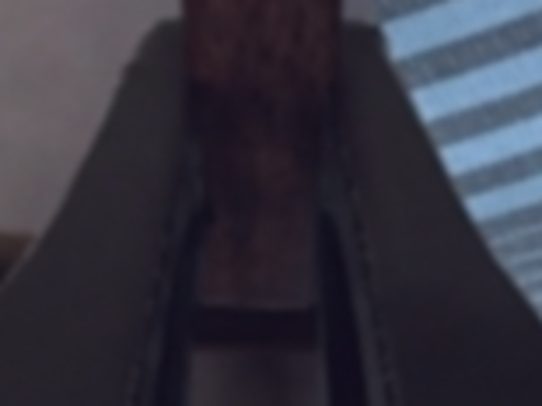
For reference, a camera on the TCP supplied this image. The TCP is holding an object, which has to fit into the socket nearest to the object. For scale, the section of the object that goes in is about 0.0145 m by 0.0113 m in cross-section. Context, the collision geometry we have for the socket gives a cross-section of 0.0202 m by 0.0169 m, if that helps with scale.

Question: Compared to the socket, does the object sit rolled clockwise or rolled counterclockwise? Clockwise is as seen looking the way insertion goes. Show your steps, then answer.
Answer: Across its leading end, its midline runs from (194, 269) to (322, 274)
Matched to the socket, that would run from (194, 272) to (322, 271)
So it's rolled about 3° clockwise
=> Clockwise

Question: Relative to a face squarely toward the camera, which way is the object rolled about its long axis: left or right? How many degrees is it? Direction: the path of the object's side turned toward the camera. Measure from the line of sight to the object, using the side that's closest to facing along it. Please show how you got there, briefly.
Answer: Across its leading end, its midline runs from (194, 269) to (322, 274)
Square to the camera, that would run from (194, 271) to (322, 272)
So it's rolled about 2° left
=> Left, 2 deg

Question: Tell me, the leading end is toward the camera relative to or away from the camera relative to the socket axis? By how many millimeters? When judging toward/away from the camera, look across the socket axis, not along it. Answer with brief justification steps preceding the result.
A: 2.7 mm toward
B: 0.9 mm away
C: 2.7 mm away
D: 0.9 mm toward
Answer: Leading end at (258, 272), socket at (260, 284)
Gap along the axis ≈ 7.4 mm
Pushed straight in, it lands at (258, 303)
Its miss has a component of 19.4 px toward the camera
Scale that way ≈ 7.09 px/mm
Offset = 19.4 / 7.09 = 2.7 mm
=> A

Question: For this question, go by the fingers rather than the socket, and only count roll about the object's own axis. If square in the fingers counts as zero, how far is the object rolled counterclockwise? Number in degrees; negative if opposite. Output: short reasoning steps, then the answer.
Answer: Across its leading end, its midline runs from (194, 269) to (322, 274)
Square in the fingers, that would run from (194, 271) to (322, 272)
So it's rolled about 2° clockwise
=> -2

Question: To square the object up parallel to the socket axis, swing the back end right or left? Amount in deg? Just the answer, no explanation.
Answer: Left, 1 deg

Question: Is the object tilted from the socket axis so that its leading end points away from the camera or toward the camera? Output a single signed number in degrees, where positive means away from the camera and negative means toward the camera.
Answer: 0
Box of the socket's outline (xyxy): [169, 223, 351, 345]
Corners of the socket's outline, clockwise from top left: (176, 226), (343, 223), (351, 342), (169, 345)
